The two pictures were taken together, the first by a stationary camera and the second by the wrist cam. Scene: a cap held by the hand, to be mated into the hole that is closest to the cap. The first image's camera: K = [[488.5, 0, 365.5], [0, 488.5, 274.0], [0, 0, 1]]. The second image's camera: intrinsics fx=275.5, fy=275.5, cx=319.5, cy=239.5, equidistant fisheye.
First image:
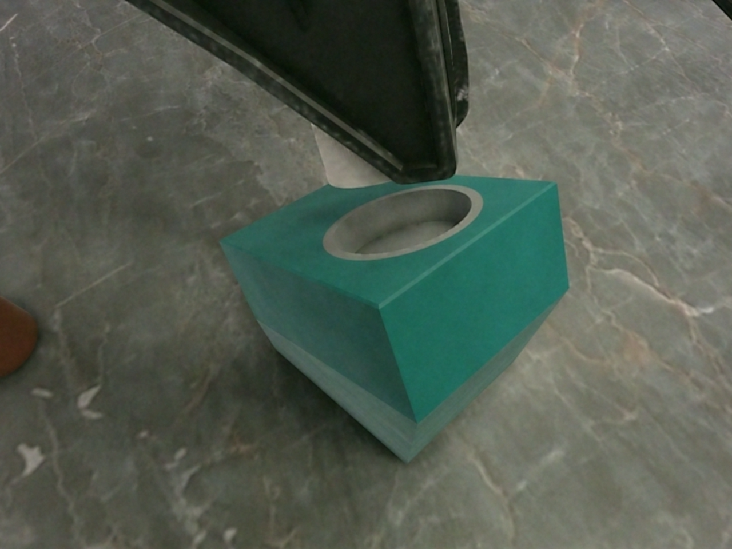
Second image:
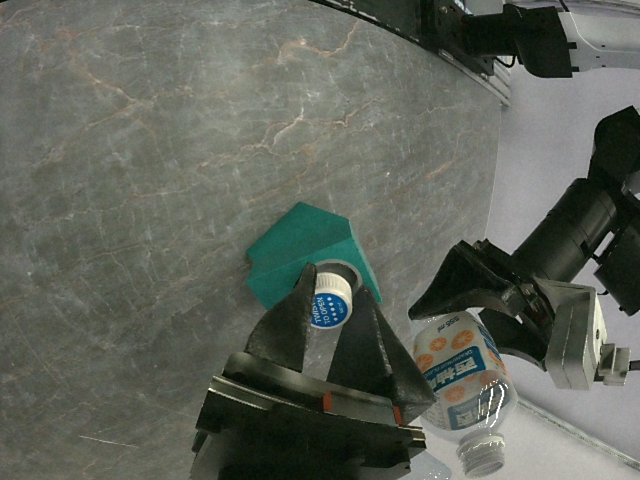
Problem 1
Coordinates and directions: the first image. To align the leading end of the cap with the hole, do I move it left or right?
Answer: Left

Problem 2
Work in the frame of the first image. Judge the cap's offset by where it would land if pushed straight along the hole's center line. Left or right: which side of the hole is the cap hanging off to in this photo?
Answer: right

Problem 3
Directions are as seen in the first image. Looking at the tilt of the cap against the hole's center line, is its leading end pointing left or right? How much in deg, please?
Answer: 0°

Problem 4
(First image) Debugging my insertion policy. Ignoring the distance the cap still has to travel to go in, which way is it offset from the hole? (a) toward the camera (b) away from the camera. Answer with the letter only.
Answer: b
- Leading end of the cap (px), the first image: [391, 162]
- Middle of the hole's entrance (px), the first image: [400, 218]
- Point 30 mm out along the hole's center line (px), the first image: [363, 89]
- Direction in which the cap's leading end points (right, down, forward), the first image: [0.28, 0.86, 0.44]
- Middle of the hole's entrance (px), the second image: [332, 285]
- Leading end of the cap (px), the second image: [325, 293]
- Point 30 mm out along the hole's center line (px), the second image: [333, 316]
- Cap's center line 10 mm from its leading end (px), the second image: [325, 304]
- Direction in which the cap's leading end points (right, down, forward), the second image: [0.03, -0.43, 0.90]
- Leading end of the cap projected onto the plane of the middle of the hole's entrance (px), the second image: [325, 282]
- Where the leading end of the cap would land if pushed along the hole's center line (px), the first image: [404, 209]

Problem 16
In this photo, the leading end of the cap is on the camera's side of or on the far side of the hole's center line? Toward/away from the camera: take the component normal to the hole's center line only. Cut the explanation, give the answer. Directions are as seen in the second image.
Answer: Camera's side

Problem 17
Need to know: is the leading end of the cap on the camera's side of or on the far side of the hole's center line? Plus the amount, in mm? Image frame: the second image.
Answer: 2.5 mm to the camera's side
